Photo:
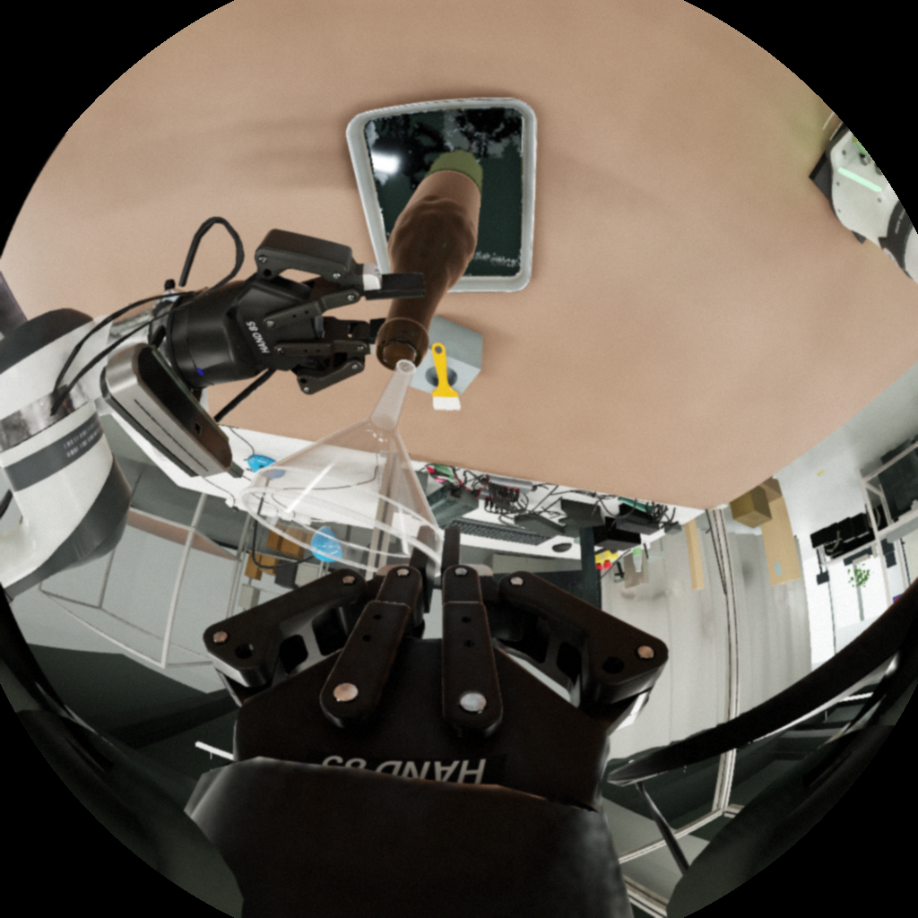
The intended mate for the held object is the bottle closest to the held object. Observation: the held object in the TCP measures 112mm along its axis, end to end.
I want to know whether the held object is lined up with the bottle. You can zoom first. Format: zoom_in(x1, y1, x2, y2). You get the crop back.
zoom_in(350, 320, 470, 440)
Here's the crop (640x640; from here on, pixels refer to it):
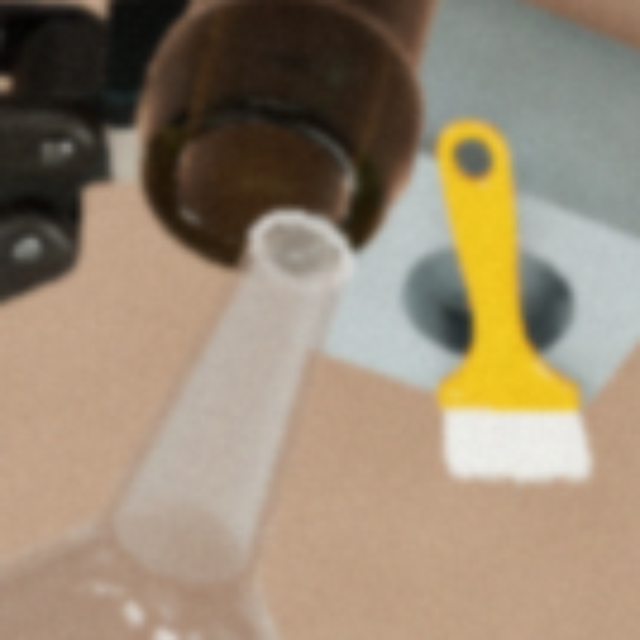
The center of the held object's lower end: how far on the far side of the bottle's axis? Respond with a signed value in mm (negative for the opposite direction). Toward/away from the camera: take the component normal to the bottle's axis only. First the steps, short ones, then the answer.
Leading end at (303, 247), bottle at (261, 193)
Gap along the axis ≈ 4.0 mm
Pushed straight in, it lands at (309, 222)
Its miss has a component of 17.6 px to the far side
Scale that way ≈ 6.12 px/mm
Offset = 17.6 / 6.12 = 2.9 mm
Final answer: +2.9
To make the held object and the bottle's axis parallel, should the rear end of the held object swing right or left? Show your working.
Leading end at (303, 247)
50 mm back along its center line: (154, 600)
If it were straight, that would be at (219, 614)
The difference has a component of 66.7 px left
At about 10.19 px/mm, that's 66.7 / 10.19 = 6.5 mm
Its rear end leans asin(6.5 / 50) = 7° that way, so its leading end points right
Final answer: Right
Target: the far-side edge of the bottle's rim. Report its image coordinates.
(247, 251)
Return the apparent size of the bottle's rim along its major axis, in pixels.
176
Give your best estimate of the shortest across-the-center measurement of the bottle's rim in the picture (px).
124
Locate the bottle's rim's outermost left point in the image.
(174, 173)
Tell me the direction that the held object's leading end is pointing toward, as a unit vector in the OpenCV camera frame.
[0.21, -0.84, 0.51]
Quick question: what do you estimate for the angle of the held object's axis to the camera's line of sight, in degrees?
48
